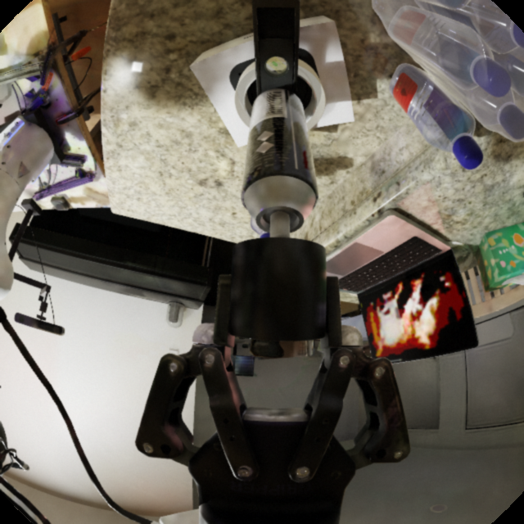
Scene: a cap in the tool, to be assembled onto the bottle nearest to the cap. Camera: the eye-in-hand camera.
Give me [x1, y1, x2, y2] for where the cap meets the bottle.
[210, 170, 370, 330]
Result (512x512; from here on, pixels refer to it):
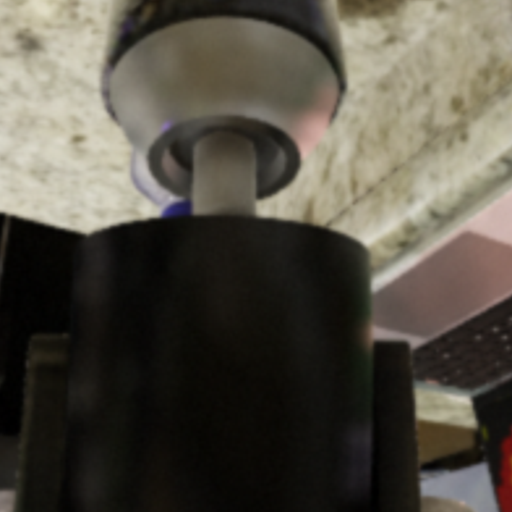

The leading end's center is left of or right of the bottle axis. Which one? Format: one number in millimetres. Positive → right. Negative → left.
0

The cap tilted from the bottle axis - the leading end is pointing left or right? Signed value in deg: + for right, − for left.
1

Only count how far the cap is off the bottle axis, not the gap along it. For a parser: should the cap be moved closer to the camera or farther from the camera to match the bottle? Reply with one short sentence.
It should be moved farther from the camera.

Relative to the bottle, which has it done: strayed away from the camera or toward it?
toward

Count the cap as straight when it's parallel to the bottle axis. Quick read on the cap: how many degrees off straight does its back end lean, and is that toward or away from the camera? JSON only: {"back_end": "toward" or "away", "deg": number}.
{"back_end": "away", "deg": 14}
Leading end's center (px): (223, 258)
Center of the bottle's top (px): (224, 225)
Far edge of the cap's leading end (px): (223, 289)
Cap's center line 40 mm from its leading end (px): (216, 492)
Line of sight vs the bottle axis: 59°
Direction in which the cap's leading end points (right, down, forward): [0.04, -0.98, 0.20]
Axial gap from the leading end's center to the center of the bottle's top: 9 mm
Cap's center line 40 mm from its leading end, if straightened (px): (220, 487)
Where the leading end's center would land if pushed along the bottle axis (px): (223, 214)
